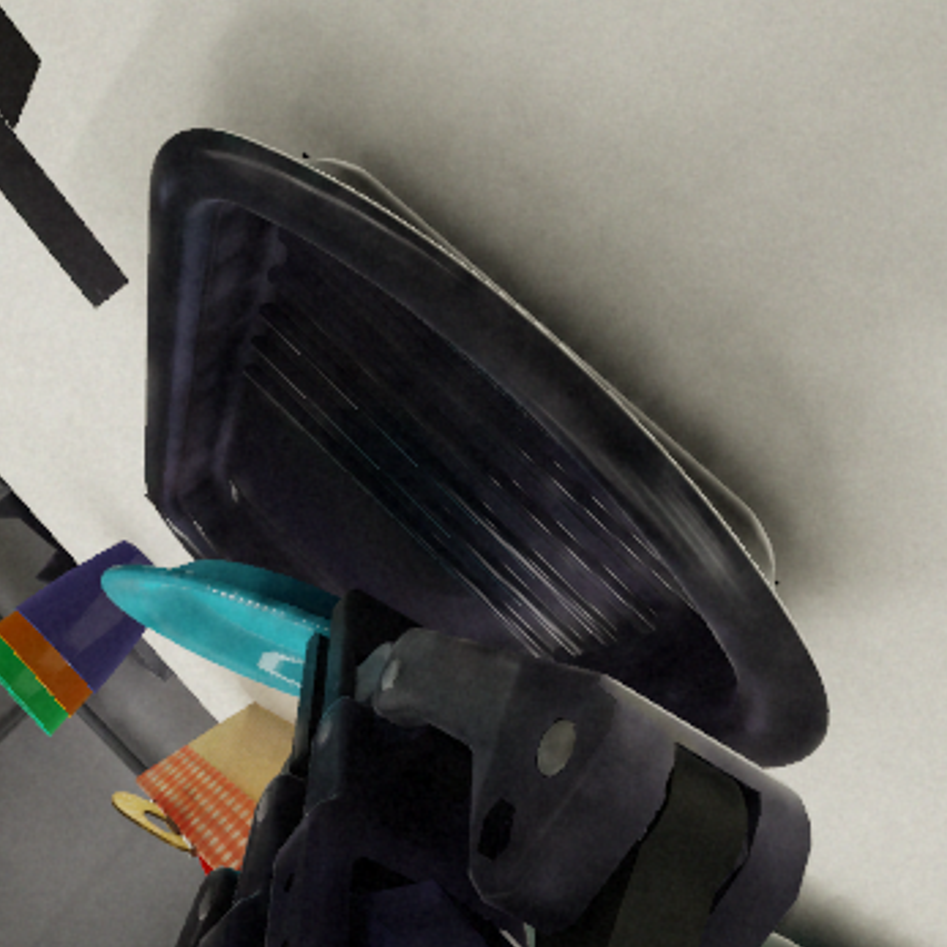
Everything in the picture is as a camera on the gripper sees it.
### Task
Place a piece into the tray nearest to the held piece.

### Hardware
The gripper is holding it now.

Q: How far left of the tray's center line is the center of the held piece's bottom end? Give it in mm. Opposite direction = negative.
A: -1

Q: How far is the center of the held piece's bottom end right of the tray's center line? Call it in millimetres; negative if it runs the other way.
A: 1

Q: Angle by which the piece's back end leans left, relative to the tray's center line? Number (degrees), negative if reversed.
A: -22

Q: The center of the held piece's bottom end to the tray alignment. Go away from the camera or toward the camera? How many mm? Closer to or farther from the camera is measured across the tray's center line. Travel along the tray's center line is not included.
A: Can't tell exactly from this view: somewhere between 8 mm toward and 3 mm away. I'd look again from closer, or from another side.

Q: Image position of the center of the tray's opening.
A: (335, 572)

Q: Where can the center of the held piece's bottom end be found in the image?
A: (298, 616)

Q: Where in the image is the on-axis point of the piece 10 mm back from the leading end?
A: (284, 653)

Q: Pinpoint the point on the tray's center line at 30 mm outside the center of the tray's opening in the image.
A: (255, 657)

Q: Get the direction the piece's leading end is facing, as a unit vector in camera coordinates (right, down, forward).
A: [0.32, -0.79, 0.52]

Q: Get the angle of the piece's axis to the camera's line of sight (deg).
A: 76°

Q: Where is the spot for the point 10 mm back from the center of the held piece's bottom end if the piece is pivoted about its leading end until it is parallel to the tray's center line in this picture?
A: (271, 645)
